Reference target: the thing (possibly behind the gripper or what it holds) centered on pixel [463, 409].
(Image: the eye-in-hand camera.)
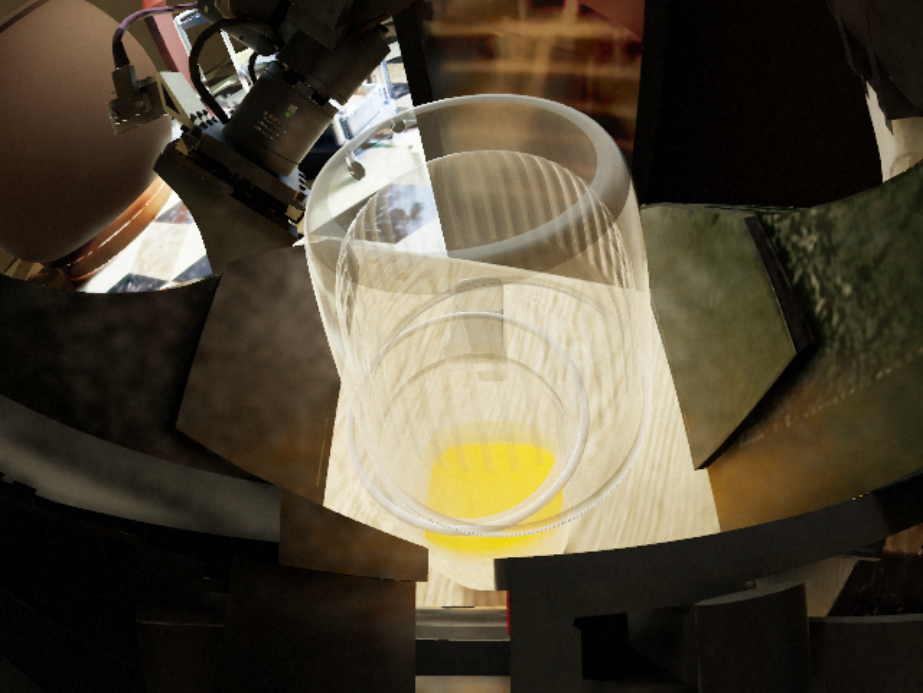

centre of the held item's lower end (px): (503, 390)
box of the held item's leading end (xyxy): [363, 281, 650, 538]
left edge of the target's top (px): (343, 433)
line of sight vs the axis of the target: 27°
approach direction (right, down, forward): [0.14, 0.55, 0.82]
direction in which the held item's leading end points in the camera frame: [0.17, 0.57, 0.81]
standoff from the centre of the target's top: 3 mm
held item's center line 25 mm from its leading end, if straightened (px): (497, 343)
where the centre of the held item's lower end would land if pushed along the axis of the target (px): (503, 393)
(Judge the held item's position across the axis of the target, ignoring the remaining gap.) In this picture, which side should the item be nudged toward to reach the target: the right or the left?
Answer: It should be nudged toward the left.
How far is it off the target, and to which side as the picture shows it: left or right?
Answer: 13 mm to the right
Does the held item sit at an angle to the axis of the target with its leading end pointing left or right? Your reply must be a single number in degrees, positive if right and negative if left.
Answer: +1
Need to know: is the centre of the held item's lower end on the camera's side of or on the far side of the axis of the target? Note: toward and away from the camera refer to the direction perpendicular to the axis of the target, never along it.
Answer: far side
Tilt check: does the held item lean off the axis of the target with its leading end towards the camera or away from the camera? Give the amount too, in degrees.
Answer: 1° towards
